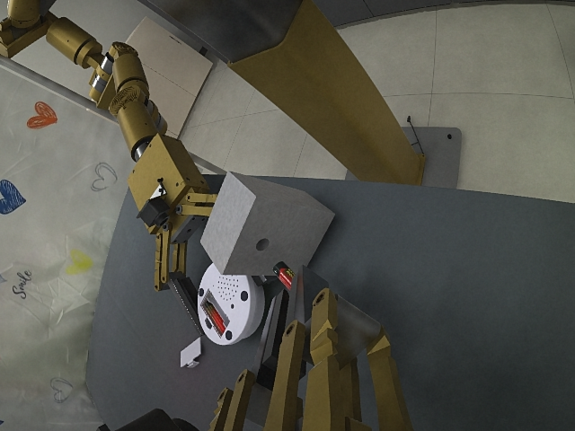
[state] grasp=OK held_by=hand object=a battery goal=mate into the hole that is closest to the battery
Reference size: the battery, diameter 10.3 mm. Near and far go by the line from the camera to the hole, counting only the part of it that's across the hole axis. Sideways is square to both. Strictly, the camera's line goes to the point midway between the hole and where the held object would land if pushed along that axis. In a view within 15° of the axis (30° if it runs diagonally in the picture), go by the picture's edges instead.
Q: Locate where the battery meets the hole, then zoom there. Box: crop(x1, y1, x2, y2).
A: crop(220, 210, 320, 310)
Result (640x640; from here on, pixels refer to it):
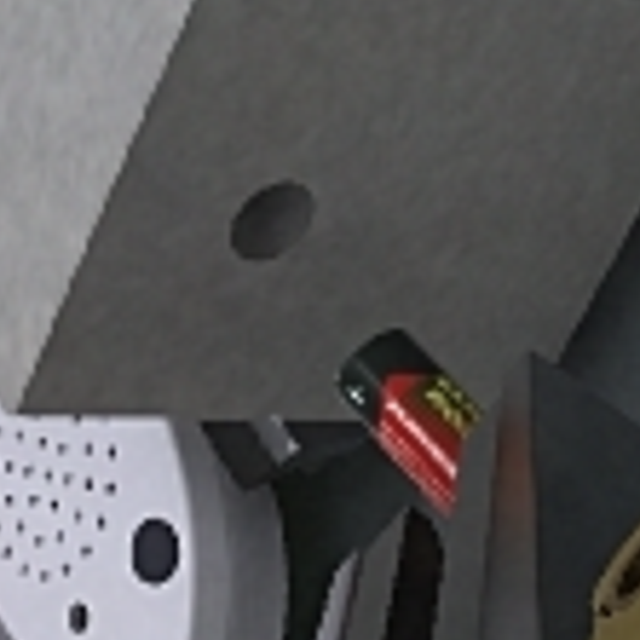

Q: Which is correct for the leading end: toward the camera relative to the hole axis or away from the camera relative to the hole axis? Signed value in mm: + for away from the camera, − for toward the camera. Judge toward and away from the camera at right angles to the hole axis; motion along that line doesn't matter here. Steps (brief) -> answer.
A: Leading end at [365, 355], hole at [272, 222]
Gap along the axis ≈ 20.1 mm
Pushed straight in, it lands at [272, 251]
Its miss has a component of 21.6 px away from the camera
Scale that way ≈ 5.73 px/mm
Offset = 21.6 / 5.73 = 3.8 mm
Answer: 3.8

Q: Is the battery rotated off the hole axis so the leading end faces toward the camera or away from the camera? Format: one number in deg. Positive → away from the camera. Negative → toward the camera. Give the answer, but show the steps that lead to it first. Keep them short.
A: Leading end at [365, 355]
10 mm back along its center line: [422, 417]
If it were straight, that would be at [416, 411]
The difference has a component of 11.0 px away from the camera
At about 5.29 px/mm, that's 11.0 / 5.29 = 2.1 mm
Its back end leans asin(2.1 / 10) = 12° that way, so its leading end points toward the camera
Answer: -12

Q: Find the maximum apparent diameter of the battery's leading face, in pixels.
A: 94 px

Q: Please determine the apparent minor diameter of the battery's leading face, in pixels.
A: 39 px

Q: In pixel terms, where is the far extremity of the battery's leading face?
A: [378, 369]

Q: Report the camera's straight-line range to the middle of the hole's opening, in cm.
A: 21.5 cm

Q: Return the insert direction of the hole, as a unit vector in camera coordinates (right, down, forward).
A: [-0.56, -0.49, 0.67]

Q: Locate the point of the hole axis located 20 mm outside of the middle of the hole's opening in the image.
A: [366, 325]

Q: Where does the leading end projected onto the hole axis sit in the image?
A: [366, 325]
